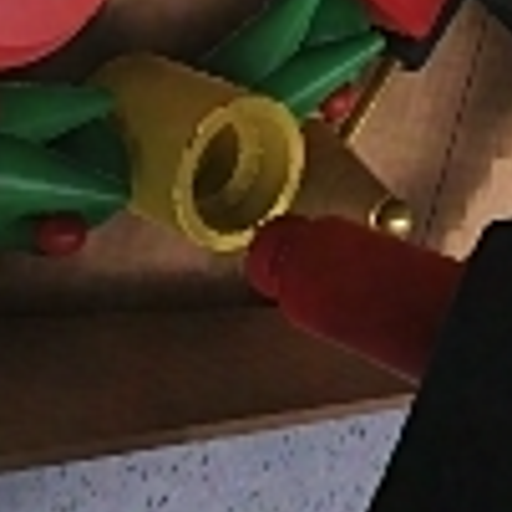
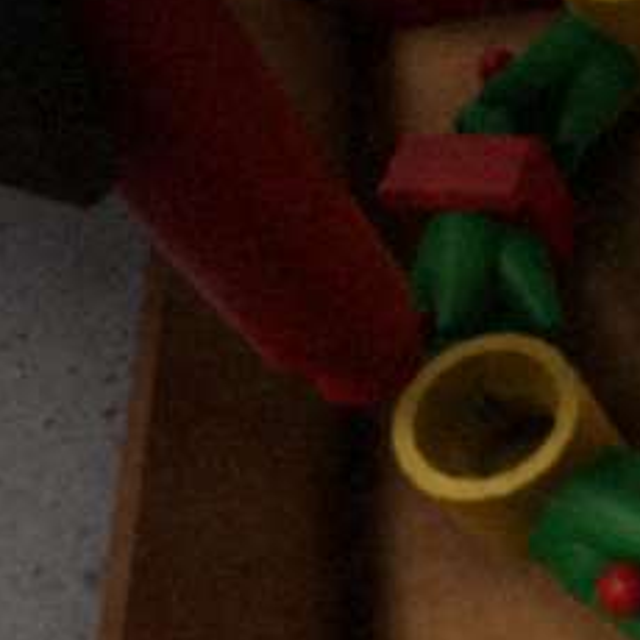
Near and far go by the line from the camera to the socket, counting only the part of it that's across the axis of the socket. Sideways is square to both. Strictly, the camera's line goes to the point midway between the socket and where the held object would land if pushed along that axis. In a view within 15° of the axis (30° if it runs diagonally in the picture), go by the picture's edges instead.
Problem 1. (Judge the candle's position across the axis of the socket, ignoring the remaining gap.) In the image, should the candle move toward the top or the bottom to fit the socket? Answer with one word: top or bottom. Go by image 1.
top
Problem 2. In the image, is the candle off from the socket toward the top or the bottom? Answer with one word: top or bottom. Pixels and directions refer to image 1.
bottom
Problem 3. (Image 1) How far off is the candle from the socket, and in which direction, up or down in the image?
8.2 mm down
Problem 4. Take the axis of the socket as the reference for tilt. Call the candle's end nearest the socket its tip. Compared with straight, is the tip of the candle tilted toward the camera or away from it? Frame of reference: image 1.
The tip is tilted 6° away from the camera.
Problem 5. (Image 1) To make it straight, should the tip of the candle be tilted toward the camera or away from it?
The tip should be tilted 6° toward the camera.
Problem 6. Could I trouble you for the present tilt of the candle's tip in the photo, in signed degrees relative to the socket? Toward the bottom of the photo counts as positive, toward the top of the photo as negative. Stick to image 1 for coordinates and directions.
+2°
